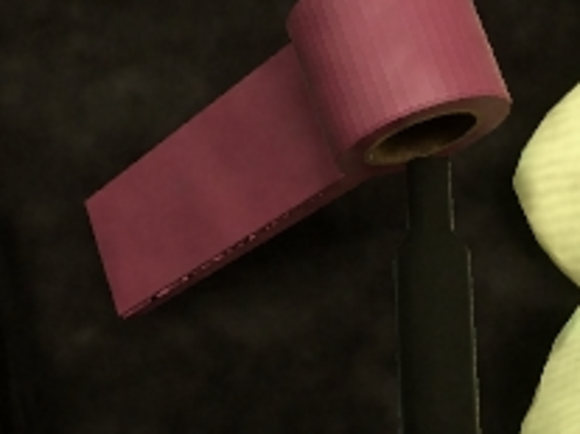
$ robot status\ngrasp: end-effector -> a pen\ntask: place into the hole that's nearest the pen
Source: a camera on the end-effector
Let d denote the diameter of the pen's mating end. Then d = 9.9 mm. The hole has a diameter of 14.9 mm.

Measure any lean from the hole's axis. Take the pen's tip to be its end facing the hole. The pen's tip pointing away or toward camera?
away
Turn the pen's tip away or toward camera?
toward
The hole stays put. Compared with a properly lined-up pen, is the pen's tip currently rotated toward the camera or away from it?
The tip is rotated 9.3° away from the camera.
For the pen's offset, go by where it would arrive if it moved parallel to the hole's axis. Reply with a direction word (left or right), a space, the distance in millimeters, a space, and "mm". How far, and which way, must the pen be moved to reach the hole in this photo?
right 0.8 mm
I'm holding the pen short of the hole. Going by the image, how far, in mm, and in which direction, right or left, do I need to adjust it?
0.8 mm, right
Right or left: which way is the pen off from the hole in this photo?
It's off to the left.
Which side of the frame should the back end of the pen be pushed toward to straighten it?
Right
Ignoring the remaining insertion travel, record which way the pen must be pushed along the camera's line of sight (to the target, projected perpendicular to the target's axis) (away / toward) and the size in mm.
Toward, 4.0 mm
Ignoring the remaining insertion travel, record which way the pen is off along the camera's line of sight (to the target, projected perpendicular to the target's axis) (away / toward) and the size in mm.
Away, 4.0 mm
